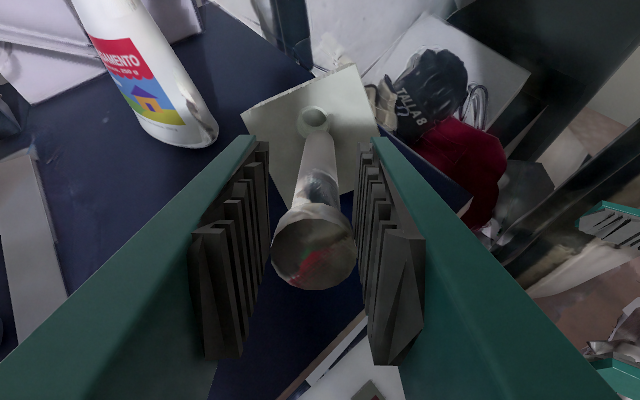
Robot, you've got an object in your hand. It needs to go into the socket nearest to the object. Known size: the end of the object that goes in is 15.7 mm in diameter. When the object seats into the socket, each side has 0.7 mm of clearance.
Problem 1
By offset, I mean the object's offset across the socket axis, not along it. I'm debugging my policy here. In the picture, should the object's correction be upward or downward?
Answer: Upward
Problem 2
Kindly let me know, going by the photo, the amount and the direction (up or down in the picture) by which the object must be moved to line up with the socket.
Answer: Up, 10.5 mm
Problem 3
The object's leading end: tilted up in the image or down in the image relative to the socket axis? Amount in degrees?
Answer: 1 deg up
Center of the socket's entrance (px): (312, 124)
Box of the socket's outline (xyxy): [296, 108, 327, 139]
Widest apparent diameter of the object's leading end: 29 px
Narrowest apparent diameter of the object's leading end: 27 px
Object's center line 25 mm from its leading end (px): (318, 157)
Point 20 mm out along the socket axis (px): (310, 131)
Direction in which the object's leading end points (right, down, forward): [0.01, -0.43, 0.90]
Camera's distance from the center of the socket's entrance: 17.8 cm
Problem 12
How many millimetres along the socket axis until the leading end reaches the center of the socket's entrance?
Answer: Hard to tell from nearly end-on: about 0 to 14 mm. A side view would help.
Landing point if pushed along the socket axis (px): (319, 143)
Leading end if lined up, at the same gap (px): (312, 125)
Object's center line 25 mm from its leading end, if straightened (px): (318, 156)
